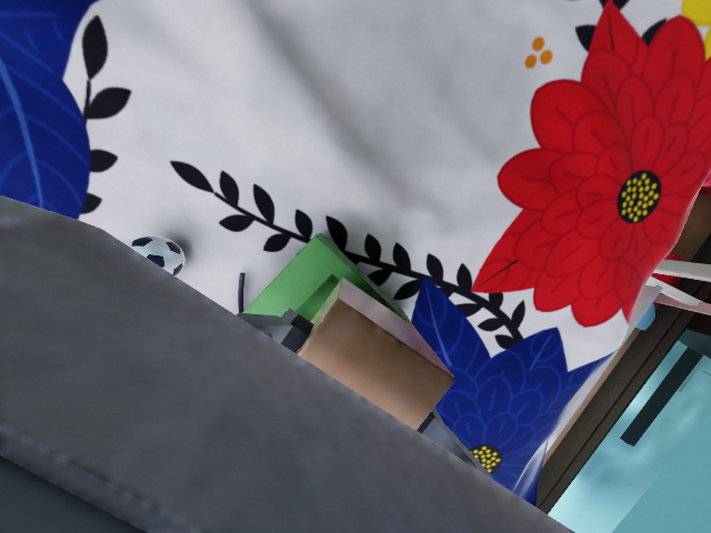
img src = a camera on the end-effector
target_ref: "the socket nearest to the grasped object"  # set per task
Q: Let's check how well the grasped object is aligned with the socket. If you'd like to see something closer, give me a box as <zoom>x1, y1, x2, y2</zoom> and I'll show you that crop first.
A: <zoom>180, 190, 460, 470</zoom>
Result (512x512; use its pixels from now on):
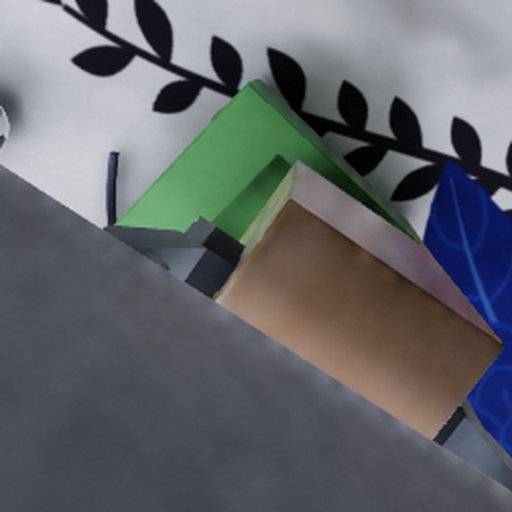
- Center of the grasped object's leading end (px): (316, 269)
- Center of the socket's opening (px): (281, 261)
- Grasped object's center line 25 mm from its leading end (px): (318, 304)
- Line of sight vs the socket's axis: 28 degrees
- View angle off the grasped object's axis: 24 degrees
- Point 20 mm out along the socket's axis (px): (278, 289)
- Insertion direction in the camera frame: [-0.05, -0.19, 0.98]
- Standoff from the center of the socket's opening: 14 mm
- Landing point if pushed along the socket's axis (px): (315, 251)
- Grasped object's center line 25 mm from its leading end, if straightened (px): (320, 311)

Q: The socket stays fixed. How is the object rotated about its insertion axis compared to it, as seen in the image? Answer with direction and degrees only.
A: counterclockwise 9 degrees

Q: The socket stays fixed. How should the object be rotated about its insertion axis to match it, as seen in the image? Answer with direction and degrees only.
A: clockwise 9 degrees

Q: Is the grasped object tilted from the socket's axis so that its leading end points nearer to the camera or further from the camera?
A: Further

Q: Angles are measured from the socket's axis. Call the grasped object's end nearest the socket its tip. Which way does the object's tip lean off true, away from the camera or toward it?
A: Away

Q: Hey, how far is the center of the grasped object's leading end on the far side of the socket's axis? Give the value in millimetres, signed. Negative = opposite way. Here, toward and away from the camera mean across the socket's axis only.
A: -4

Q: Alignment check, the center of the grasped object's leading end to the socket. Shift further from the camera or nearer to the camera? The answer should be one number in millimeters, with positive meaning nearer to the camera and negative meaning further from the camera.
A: -4
